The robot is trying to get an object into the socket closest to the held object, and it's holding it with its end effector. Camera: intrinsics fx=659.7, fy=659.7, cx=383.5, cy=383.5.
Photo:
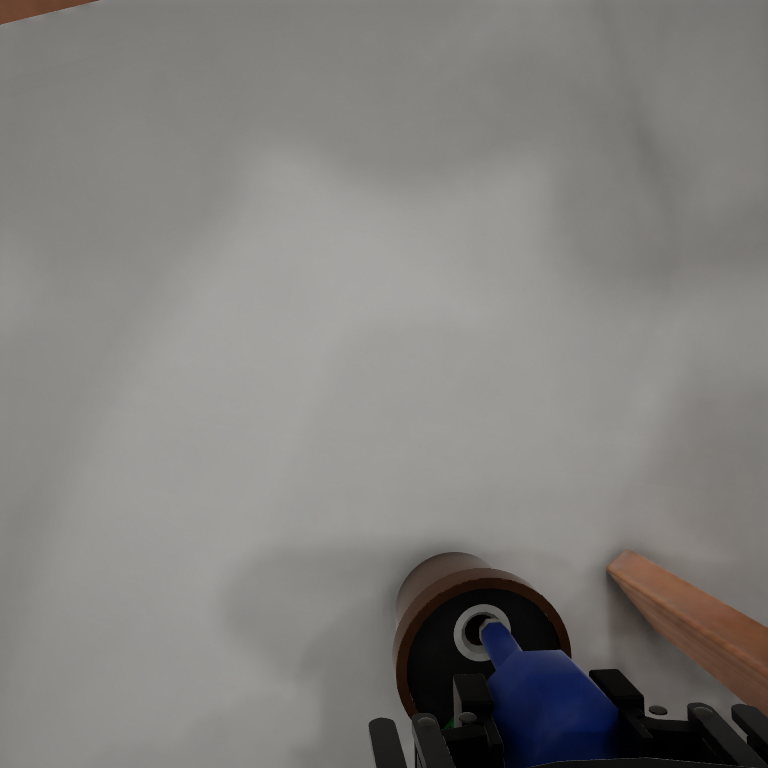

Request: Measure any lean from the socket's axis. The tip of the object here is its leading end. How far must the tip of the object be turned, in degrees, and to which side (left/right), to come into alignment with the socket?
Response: 5.1 degrees, left
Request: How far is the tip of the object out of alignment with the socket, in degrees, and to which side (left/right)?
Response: 5.1 degrees, right
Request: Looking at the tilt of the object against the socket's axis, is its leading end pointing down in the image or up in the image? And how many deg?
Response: down, 5.9°
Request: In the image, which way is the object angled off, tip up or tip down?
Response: Tip down
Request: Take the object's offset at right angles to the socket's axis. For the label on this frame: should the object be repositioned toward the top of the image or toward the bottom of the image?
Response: Bottom
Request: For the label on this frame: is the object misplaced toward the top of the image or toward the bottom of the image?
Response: Top
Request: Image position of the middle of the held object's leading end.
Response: (491, 629)
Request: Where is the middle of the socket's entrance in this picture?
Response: (482, 632)
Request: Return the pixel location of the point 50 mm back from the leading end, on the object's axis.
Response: (524, 685)
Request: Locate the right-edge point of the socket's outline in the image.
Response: (501, 631)
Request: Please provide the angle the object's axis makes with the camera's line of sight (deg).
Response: 21.0°
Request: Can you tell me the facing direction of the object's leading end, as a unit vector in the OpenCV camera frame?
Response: [-0.04, 0.04, 1.00]
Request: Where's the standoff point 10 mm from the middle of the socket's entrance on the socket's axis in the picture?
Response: (490, 644)
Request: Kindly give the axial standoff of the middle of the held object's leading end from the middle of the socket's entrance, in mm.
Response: 1.6 mm
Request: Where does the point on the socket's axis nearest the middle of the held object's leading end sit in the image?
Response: (483, 634)
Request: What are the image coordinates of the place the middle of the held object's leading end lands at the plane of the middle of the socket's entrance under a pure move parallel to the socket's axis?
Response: (489, 628)
